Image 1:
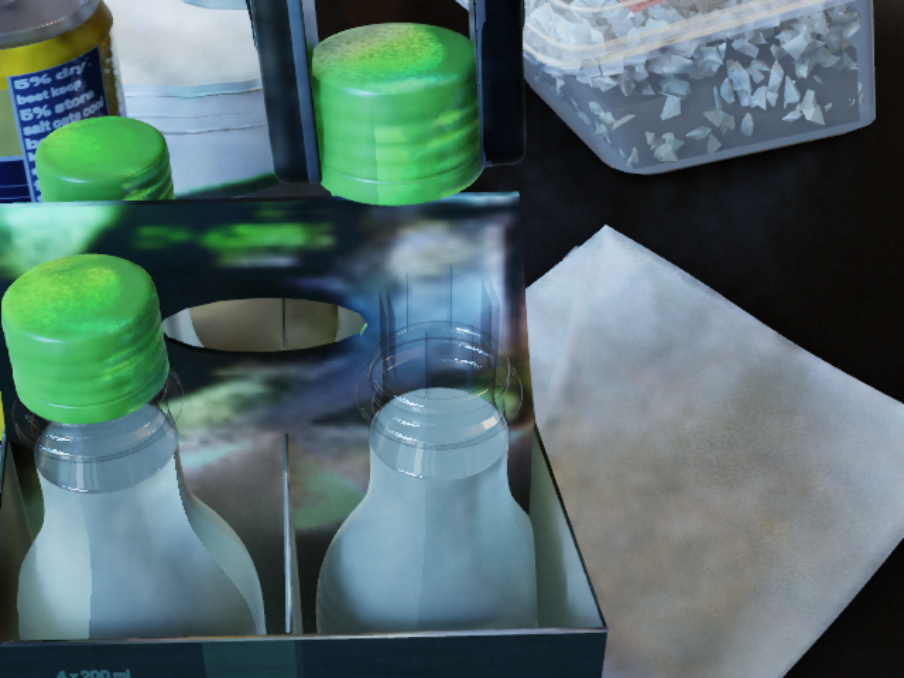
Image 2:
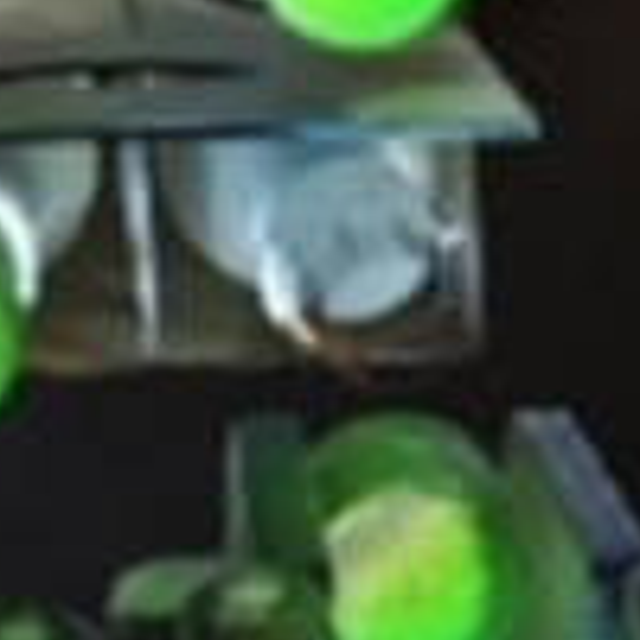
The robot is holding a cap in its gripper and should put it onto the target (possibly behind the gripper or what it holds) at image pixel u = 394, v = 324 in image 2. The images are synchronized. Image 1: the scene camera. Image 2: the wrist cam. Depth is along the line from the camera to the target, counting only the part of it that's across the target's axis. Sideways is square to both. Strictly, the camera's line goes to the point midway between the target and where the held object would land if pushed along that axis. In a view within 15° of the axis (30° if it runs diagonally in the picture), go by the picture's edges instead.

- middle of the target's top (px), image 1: [439, 297]
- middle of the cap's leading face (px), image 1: [398, 165]
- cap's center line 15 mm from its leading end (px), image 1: [394, 70]
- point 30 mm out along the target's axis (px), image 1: [439, 141]
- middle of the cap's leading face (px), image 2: [388, 519]
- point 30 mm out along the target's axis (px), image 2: [449, 431]
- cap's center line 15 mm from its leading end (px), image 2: [413, 583]
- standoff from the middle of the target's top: 31.8 mm
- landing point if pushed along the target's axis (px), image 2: [339, 395]
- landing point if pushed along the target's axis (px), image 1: [401, 334]
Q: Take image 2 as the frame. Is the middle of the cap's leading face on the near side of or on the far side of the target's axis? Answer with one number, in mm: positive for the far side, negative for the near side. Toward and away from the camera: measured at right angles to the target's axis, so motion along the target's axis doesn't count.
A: 6.3
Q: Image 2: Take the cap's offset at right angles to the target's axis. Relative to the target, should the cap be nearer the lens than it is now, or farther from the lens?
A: Nearer
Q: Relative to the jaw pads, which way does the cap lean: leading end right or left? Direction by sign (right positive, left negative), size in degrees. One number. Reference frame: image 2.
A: -1.9
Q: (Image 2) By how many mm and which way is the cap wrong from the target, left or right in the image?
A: 10.1 mm left
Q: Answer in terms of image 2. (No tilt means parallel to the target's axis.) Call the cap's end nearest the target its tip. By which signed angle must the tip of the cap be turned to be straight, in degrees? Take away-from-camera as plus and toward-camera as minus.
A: -4.2°
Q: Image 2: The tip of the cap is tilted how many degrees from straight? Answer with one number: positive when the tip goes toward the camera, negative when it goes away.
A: -4.2°
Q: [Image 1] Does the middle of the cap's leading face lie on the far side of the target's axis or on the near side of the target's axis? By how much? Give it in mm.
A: near side, 10.1 mm
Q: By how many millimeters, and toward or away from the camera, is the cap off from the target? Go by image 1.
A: 10.1 mm toward the camera.
